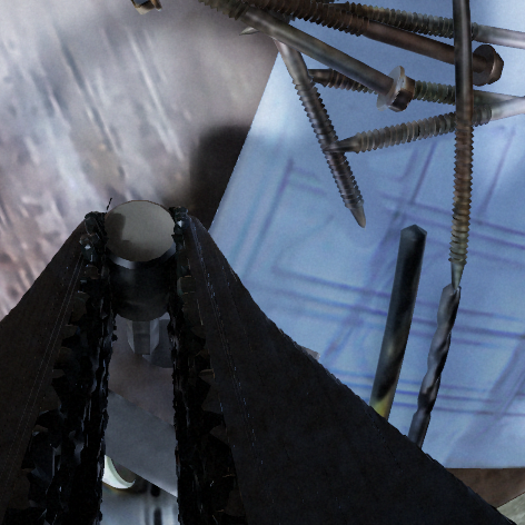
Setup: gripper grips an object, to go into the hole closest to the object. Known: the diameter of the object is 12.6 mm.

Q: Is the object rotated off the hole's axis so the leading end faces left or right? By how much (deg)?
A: right, 0.1 deg
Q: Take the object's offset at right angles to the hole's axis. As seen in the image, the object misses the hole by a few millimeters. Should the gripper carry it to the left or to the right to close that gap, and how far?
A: To the right, 5.5 mm
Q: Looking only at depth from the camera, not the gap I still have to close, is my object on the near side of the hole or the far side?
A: It's on the near side.
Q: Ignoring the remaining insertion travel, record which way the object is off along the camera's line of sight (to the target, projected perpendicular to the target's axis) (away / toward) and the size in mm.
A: Toward, 2.1 mm
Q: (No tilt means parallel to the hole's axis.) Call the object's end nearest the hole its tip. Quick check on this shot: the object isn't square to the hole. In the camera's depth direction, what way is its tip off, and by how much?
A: Away from the camera, 12.2°
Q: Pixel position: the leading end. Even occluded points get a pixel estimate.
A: (143, 343)
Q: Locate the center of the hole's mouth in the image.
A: (169, 343)
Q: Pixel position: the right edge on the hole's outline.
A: (200, 342)
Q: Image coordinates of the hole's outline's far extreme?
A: (169, 318)
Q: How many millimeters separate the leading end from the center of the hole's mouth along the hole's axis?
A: 2.7 mm
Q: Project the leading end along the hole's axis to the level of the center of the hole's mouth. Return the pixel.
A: (143, 350)
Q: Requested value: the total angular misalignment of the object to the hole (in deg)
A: 12.2 deg
